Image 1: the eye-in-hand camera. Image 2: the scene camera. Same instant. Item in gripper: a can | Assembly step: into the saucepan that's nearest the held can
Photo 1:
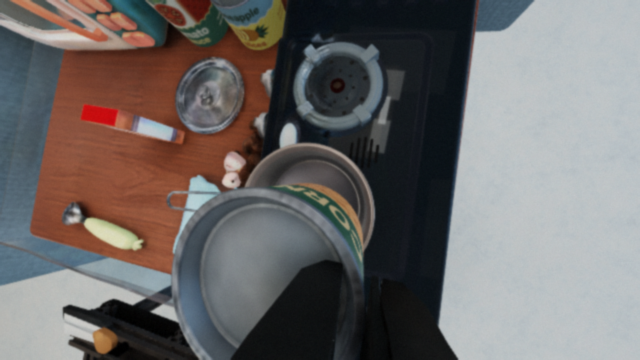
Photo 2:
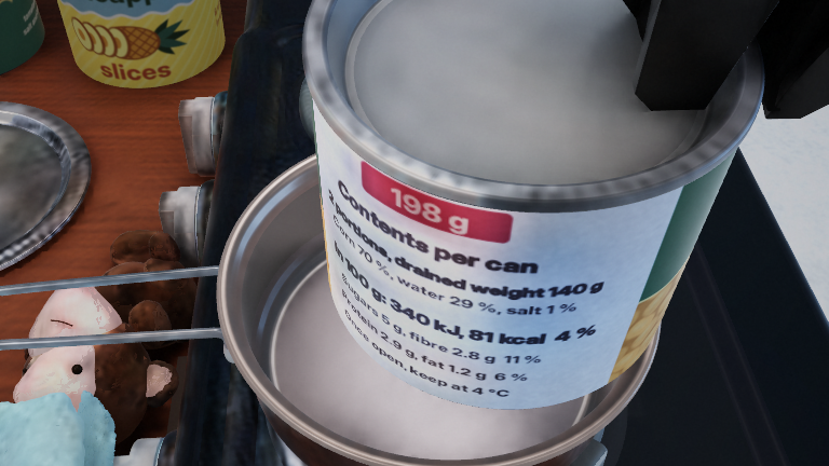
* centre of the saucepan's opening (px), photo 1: (303, 211)
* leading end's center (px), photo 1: (306, 237)
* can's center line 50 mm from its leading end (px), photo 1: (264, 285)
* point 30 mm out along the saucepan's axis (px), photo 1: (288, 218)
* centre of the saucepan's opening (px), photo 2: (441, 274)
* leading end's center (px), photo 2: (496, 260)
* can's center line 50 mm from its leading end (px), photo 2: (525, 60)
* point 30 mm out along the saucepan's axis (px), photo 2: (451, 174)
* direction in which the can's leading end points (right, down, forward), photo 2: [-0.01, 0.63, 0.78]
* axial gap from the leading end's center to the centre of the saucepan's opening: 18 mm
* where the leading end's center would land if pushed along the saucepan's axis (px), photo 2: (486, 316)
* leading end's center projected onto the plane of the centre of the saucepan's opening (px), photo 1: (312, 230)
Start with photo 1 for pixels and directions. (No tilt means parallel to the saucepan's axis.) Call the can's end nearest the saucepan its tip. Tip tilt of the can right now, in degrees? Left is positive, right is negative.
-3°
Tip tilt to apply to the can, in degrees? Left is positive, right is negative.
+3°
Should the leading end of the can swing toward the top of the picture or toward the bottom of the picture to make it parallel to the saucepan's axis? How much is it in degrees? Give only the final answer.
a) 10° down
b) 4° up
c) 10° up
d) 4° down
d
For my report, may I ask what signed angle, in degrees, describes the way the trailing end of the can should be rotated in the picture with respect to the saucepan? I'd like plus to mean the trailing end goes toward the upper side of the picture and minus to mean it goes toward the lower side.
+4°
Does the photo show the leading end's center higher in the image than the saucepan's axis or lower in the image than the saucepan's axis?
lower
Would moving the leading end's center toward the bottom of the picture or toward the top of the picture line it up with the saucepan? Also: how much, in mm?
up, 13 mm
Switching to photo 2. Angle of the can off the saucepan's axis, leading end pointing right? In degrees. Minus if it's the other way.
+1
